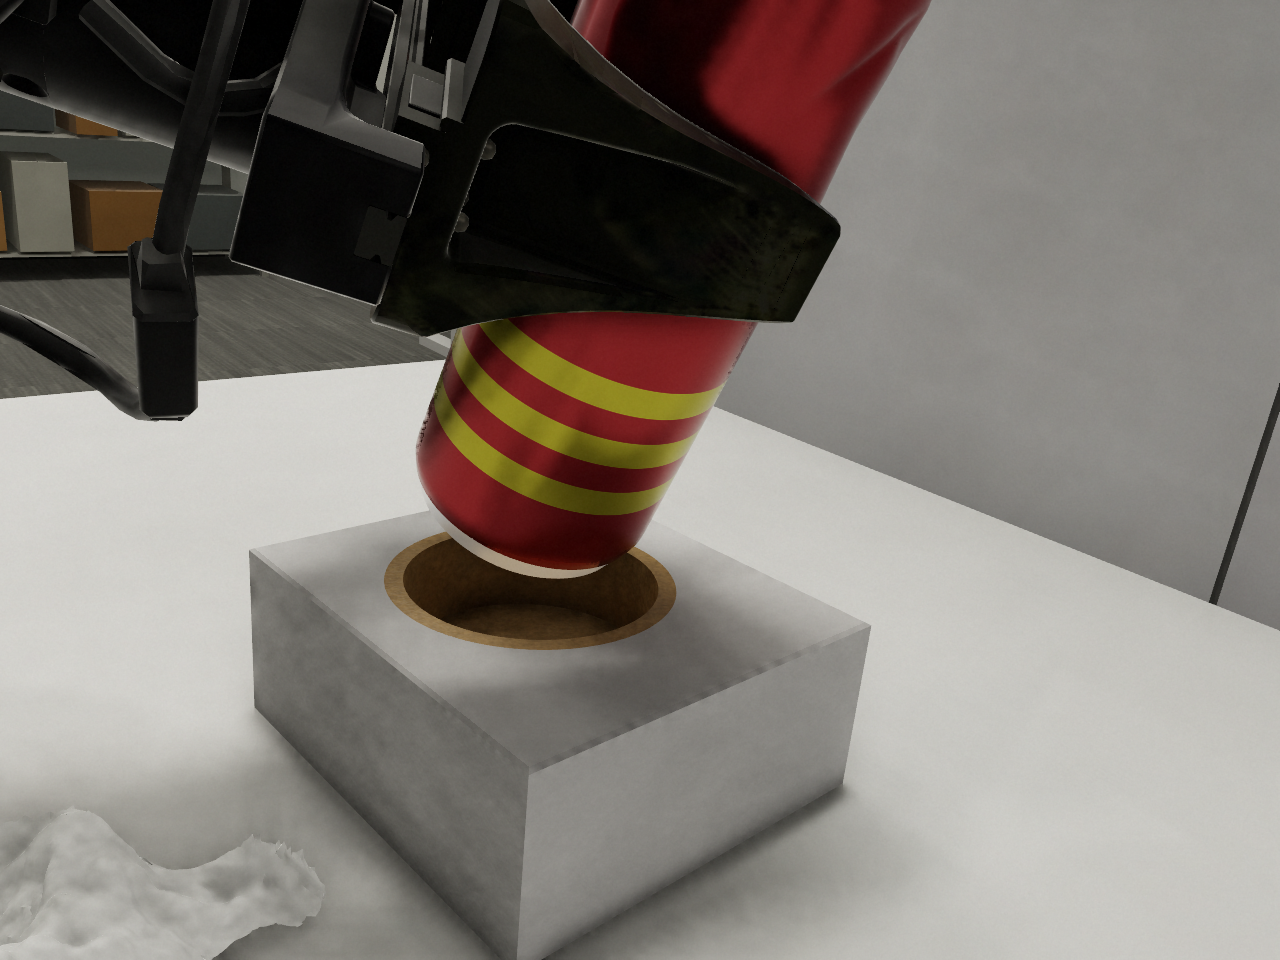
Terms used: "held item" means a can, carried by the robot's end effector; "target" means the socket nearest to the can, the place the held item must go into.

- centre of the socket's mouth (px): [532, 578]
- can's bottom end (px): [521, 507]
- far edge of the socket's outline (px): [534, 529]
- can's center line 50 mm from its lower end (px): [599, 334]
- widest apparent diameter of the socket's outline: 256 px
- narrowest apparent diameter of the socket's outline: 109 px
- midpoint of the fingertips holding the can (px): [776, 196]
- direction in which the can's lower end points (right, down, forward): [-0.39, 0.75, 0.53]
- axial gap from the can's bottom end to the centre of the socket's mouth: 12.3 mm
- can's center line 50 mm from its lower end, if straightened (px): [533, 299]
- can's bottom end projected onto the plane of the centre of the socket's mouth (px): [518, 555]
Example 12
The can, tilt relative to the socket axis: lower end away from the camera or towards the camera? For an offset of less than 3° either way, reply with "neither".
away
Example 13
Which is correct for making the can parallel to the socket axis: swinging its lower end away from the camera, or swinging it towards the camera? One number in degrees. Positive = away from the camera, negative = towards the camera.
-16
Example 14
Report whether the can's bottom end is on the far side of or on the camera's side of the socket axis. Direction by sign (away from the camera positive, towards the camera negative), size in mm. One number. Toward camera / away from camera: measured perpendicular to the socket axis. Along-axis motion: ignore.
12.9
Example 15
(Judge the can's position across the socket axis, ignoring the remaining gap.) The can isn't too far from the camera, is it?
Yes, it is.
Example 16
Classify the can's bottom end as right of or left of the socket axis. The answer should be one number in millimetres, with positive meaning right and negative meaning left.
-3.6
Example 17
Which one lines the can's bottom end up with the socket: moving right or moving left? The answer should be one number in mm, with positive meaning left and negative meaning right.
-3.6
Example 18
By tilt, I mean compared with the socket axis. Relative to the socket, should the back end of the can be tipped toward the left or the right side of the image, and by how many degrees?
Toward the left side, 17 degrees
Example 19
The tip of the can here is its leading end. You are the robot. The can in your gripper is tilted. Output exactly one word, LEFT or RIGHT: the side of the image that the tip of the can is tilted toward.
LEFT
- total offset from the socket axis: 13.4 mm
